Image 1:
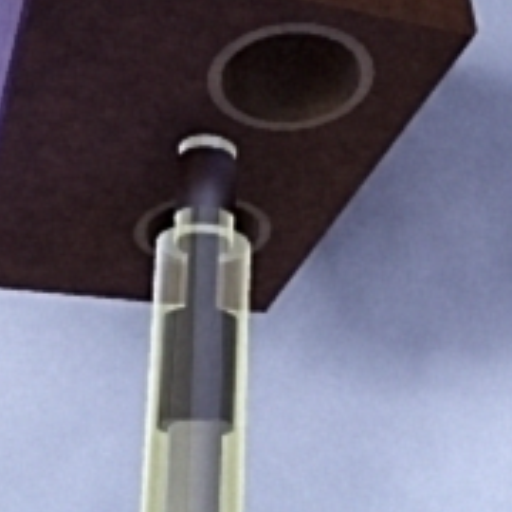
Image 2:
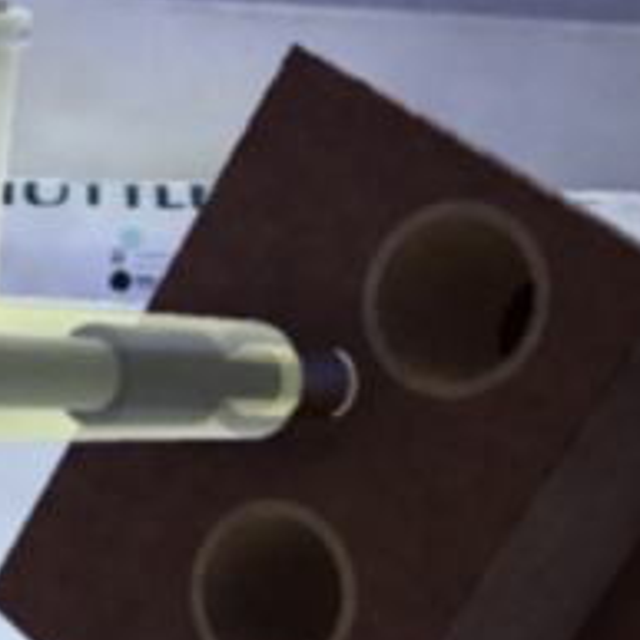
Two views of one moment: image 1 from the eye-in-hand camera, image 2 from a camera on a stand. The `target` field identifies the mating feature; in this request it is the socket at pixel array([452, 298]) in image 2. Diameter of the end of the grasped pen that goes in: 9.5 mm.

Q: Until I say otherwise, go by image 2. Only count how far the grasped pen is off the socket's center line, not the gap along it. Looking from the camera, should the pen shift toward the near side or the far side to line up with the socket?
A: Near side
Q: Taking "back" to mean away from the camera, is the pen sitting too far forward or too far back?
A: too far back
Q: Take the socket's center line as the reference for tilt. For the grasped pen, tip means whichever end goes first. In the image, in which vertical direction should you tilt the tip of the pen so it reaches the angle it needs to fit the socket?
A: Down
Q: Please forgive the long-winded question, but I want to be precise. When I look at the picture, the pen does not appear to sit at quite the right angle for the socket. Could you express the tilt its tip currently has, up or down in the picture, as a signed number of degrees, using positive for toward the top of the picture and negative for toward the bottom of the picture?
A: +5°
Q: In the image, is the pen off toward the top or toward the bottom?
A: Bottom
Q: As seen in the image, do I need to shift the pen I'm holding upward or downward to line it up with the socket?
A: upward
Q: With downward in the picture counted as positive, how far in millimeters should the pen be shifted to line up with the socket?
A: -10 mm
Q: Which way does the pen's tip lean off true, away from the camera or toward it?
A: Toward
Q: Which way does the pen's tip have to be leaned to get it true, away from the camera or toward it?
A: Away
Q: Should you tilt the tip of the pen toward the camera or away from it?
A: away
